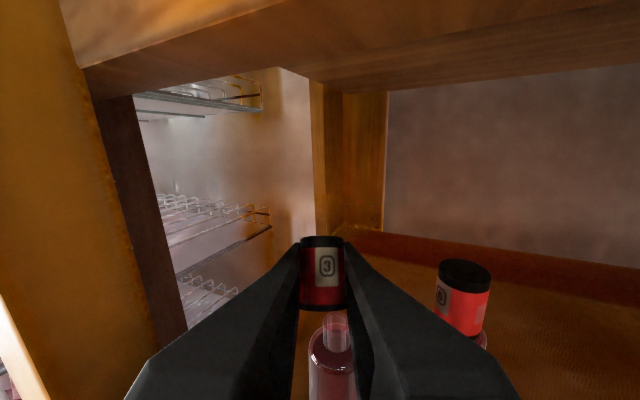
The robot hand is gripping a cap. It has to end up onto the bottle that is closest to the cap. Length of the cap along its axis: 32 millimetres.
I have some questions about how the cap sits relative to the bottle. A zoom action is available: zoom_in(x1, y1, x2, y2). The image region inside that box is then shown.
zoom_in(220, 210, 390, 380)
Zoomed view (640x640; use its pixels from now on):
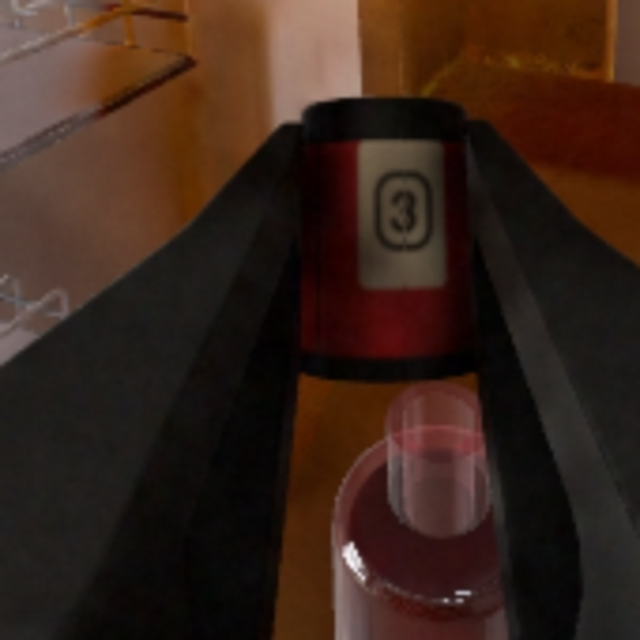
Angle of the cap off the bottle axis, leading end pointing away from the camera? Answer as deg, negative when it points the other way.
-32.8
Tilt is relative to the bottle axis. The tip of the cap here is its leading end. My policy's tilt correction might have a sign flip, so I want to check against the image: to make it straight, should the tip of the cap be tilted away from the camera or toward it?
The tip should be tilted away from the camera.
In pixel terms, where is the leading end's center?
(387, 367)
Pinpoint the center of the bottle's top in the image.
(438, 419)
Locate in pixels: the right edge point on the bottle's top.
(491, 419)
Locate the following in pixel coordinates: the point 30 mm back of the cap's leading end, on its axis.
(384, 120)
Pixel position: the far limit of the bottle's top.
(436, 380)
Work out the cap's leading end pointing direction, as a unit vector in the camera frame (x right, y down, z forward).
[0.01, 0.96, -0.29]
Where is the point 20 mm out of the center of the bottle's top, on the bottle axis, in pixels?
(436, 281)
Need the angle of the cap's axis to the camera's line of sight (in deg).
82.1 degrees
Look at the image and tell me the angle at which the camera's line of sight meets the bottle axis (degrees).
46.5 degrees
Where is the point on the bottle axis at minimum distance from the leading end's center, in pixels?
(437, 365)
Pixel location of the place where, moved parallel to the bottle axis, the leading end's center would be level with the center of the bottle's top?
(389, 422)
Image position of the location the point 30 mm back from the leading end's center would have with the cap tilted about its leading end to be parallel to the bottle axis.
(380, 146)
